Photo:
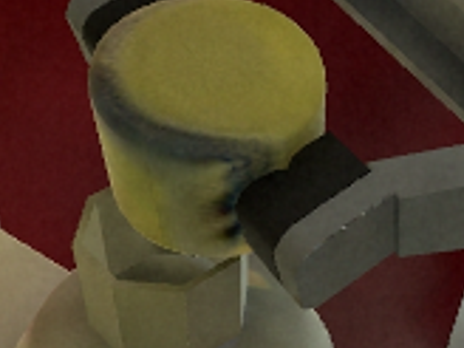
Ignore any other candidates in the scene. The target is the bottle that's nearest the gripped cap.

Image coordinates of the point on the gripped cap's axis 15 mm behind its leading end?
(213, 115)
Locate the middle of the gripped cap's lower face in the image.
(219, 176)
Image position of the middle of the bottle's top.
(164, 227)
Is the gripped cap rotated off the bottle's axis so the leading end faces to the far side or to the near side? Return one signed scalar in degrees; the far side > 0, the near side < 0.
7
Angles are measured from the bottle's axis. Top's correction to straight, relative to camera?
7° away from the camera.
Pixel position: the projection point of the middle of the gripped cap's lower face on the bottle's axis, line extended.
(161, 202)
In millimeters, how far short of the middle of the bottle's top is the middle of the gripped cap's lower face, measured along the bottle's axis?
5.9 mm
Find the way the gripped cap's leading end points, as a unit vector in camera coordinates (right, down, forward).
[-0.15, 0.55, 0.82]
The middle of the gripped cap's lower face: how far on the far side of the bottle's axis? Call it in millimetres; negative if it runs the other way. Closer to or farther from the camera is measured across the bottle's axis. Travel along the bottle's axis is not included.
5.5
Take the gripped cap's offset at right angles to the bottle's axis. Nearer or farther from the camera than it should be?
farther
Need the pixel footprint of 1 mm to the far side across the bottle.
4.5
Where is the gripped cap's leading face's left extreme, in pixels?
(112, 183)
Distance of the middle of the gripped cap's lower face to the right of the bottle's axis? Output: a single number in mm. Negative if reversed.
9.3
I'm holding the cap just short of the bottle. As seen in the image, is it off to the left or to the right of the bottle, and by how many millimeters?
To the right, 9.3 mm
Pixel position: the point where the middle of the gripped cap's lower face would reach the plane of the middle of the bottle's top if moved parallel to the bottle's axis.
(219, 201)
